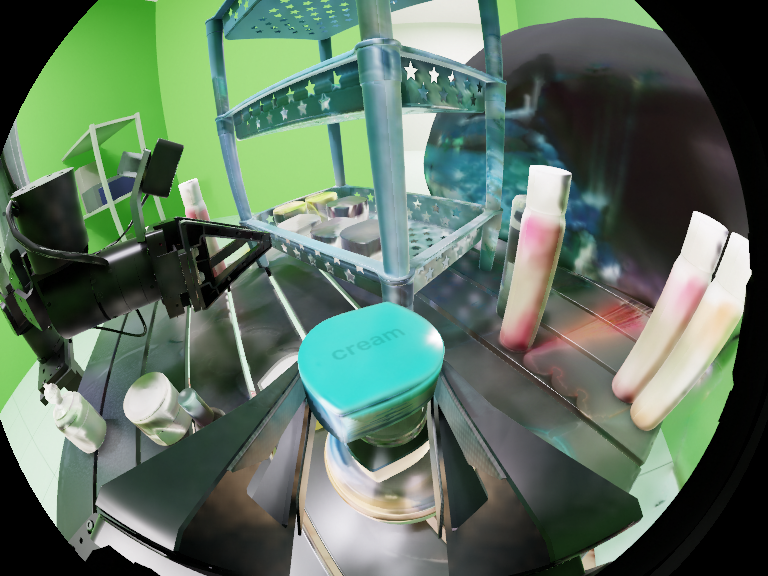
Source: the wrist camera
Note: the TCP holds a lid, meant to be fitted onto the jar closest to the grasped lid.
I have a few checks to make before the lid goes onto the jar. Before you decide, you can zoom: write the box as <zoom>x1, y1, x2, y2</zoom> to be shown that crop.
<zoom>270, 250, 520, 500</zoom>
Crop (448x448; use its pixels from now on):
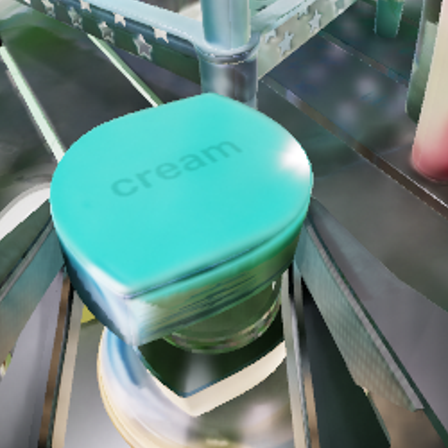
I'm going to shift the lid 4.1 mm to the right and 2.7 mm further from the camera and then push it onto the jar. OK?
No. Swing the lid's tail end 6 degrees to the left and 7 degrees nearer to the camera, pivoting on its bottom. Then make that move, and push it straight on.
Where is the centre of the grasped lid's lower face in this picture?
(182, 224)
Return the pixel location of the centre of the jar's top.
(208, 273)
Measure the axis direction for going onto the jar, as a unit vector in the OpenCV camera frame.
[0.08, 0.82, 0.56]
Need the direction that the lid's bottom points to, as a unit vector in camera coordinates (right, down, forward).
[-0.01, 0.89, 0.45]
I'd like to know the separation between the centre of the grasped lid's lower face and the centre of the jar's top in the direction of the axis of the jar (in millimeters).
24.6 mm
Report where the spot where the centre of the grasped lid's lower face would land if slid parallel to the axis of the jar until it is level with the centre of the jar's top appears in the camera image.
(193, 284)
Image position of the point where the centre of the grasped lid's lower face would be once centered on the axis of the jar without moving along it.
(200, 211)
